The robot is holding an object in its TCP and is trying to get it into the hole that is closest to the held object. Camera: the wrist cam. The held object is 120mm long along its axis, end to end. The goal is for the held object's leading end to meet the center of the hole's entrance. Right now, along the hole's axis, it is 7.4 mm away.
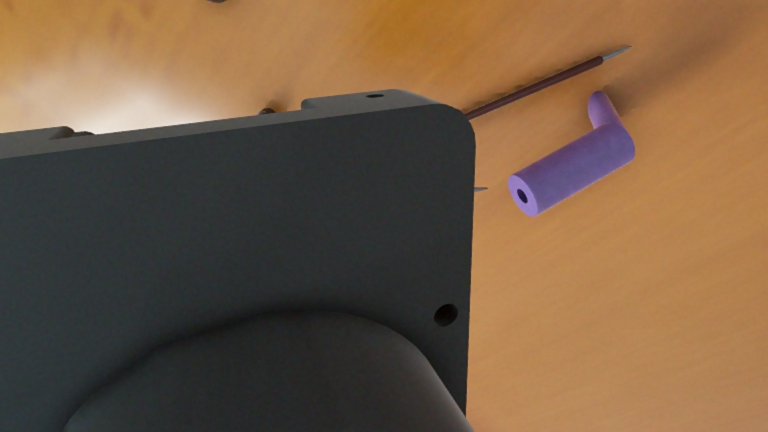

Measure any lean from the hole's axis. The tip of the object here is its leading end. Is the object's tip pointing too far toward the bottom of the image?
Yes
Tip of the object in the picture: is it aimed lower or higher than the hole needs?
lower
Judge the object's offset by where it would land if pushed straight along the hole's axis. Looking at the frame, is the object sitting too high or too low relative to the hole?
Too high
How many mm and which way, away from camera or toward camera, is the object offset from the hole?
5.7 mm away from the camera.
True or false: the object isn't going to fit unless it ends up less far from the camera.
True
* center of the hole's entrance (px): (522, 196)
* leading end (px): (488, 188)
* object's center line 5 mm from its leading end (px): (475, 189)
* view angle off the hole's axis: 67°
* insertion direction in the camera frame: [0.87, -0.47, 0.13]
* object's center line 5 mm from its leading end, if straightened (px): (477, 194)
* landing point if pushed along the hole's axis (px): (505, 179)
